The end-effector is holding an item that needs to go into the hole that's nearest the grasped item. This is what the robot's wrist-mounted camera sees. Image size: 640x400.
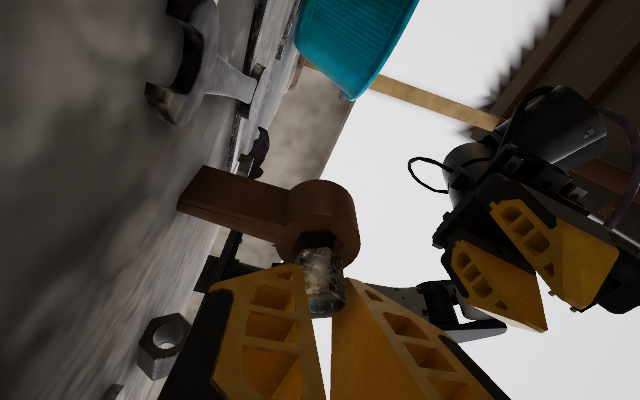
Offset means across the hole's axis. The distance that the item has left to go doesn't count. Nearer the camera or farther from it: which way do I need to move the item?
Nearer the camera.
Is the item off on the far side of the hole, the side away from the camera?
Yes
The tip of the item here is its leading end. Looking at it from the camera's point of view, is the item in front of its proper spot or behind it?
behind
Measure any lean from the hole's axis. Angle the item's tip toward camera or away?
away
